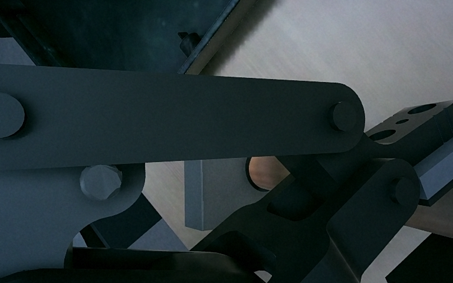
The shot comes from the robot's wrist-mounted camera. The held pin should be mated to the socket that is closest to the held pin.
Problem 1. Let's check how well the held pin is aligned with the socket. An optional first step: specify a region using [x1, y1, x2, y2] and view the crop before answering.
[240, 130, 340, 230]
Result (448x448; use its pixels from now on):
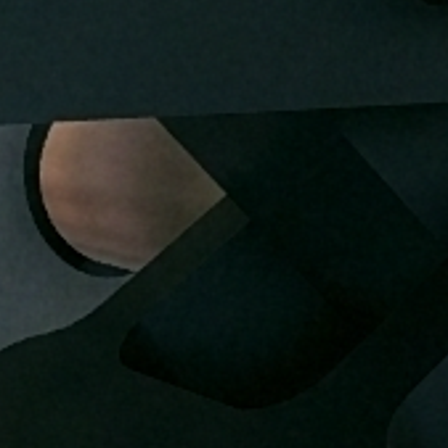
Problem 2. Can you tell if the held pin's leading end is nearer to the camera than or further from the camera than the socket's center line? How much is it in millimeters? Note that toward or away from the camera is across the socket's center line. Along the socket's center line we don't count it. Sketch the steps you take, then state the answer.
Leading end at [118, 171], socket at [107, 175]
Gap along the axis ≈ 4.7 mm
Pushed straight in, it lands at [98, 173]
Its miss has a component of 8.6 px nearer to the camera
Scale that way ≈ 5.25 px/mm
Offset = 8.6 / 5.25 = 1.6 mm
Final answer: 1.6 mm nearer
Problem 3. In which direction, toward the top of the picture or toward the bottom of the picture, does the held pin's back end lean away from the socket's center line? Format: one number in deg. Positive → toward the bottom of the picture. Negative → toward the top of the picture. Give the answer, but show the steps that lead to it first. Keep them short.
Leading end at [118, 171]
20 mm back along its center line: [188, 179]
If it were straight, that would be at [212, 162]
The difference has a component of 14.9 px toward the bottom of the picture
At about 7.51 px/mm, that's 14.9 / 7.51 = 2.0 mm
Its back end leans asin(2.0 / 20) = 6° that way, so its leading end points toward the top of the picture
Final answer: 6
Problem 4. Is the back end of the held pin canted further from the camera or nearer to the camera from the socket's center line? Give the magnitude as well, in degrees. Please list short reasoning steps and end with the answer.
If it were straight, the held pin would be seen about 39° from end-on
It's seen about 28° from end-on
Its back end leans 39 - 28 = 11° nearer to the camera, so its leading end points further from the camera
Final answer: 11° nearer
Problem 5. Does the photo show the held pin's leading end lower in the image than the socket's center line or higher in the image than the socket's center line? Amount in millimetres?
0.3 mm higher
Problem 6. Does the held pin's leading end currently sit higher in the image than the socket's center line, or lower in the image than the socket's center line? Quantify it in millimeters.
0.3 mm higher
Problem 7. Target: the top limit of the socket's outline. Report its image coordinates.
[95, 74]
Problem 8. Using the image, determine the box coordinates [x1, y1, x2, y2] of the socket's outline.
[23, 74, 184, 277]
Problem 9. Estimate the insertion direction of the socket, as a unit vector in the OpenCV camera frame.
[-0.51, 0.14, 0.85]
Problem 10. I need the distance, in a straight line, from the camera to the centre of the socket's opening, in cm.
19.9 cm
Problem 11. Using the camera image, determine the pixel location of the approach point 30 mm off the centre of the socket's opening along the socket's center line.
[250, 161]
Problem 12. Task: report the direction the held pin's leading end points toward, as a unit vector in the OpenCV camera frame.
[-0.33, 0.03, 0.94]
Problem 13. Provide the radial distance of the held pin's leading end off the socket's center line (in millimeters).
1.7
